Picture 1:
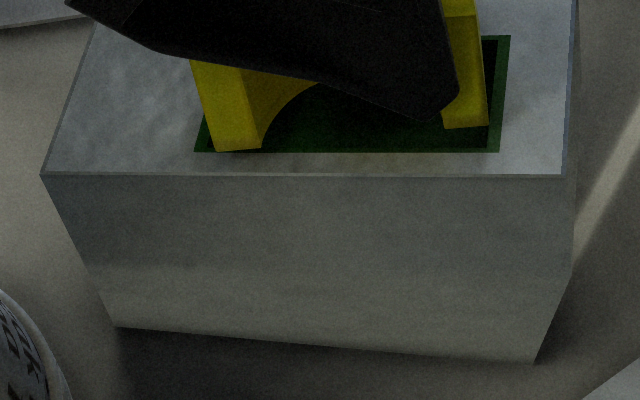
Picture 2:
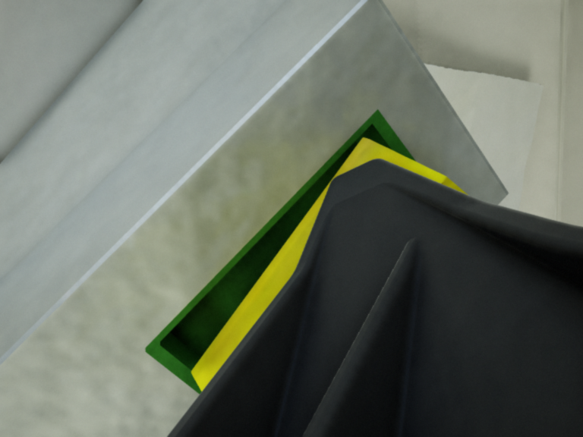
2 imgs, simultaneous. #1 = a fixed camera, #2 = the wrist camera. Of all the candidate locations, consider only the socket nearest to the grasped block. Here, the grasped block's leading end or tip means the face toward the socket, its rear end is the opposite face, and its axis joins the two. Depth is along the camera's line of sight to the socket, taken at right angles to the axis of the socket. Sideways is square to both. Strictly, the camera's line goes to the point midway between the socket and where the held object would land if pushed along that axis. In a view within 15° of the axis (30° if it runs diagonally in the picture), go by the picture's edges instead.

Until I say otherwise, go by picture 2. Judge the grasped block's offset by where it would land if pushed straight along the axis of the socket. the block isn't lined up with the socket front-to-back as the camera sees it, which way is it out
back, away from the camera
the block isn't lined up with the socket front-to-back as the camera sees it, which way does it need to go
forward, toward the camera
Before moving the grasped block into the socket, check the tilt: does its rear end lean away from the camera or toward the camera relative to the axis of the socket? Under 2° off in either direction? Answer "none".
none
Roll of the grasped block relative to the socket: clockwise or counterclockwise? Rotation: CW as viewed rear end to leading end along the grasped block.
Counterclockwise
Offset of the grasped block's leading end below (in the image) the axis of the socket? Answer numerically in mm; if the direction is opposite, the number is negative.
0
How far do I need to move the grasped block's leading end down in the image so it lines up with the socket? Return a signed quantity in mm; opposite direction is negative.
0
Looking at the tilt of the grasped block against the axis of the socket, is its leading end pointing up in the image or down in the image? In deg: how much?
Down, 0.9°
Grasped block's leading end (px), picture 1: (350, 92)
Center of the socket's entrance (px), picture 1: (353, 93)
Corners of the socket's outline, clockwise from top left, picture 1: (234, 43), (498, 39), (486, 148), (206, 147)
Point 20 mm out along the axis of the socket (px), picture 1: (339, 31)
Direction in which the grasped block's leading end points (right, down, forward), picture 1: [0.16, 0.65, 0.74]
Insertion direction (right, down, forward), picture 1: [0.17, 0.63, 0.76]
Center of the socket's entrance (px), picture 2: (312, 279)
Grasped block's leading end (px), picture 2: (323, 288)
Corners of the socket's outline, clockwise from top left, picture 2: (372, 123), (447, 223), (257, 423), (156, 342)
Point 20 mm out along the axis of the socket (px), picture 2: (357, 316)
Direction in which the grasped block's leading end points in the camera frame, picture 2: [-0.41, -0.27, 0.87]
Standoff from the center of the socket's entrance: 3 mm
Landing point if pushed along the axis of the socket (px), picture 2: (318, 284)
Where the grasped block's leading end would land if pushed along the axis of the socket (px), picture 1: (352, 99)
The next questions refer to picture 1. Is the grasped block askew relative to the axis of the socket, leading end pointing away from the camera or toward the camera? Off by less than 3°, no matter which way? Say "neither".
neither
